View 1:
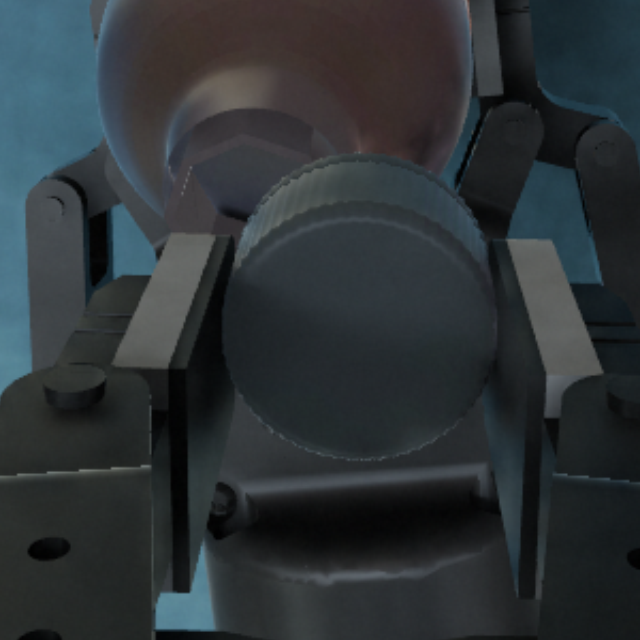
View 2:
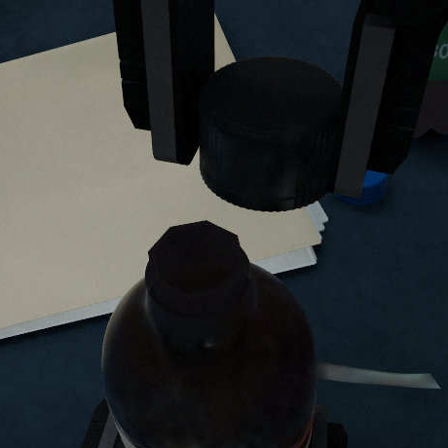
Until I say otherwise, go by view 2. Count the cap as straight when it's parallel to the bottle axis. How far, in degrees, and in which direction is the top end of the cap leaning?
3° to the right
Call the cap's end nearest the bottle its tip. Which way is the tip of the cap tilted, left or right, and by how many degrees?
Left, 3 degrees
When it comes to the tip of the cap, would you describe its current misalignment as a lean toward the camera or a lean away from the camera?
Toward
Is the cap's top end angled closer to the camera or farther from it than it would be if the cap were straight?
It's angled farther from the camera.
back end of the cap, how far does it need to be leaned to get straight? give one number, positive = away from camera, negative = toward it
-9°
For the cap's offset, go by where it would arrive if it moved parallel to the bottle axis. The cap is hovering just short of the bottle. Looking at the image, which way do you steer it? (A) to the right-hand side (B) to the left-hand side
B
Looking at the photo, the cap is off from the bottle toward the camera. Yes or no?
No
